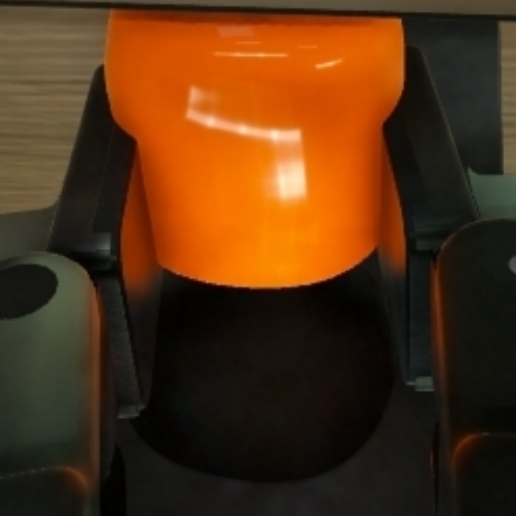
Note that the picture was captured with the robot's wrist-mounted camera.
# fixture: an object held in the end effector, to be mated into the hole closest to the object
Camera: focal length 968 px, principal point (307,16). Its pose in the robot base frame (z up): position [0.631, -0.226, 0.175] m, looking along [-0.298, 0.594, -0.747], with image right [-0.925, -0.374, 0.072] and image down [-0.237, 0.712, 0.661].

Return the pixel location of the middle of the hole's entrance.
(259,347)
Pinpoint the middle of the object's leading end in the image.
(266,204)
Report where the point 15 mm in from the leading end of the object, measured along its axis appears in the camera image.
(257,105)
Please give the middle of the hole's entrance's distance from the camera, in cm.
13.5 cm
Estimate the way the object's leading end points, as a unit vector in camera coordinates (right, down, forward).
[0.05, 0.86, 0.50]
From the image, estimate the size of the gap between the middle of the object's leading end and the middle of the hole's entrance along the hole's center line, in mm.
20.0 mm
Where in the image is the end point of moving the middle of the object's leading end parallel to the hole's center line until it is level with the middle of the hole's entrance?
(274,293)
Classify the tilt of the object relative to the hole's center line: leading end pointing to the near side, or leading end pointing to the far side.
near side
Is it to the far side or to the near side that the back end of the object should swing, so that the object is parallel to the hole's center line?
near side
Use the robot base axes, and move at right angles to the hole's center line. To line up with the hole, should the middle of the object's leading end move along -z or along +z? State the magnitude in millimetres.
+z, 7.9 mm
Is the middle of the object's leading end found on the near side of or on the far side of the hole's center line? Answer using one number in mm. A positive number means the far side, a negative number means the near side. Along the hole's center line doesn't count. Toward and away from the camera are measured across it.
7.8
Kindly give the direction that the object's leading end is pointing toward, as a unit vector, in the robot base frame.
[-0.40, 0.89, 0.20]
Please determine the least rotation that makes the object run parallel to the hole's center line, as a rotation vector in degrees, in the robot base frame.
[-11, -5, 0]
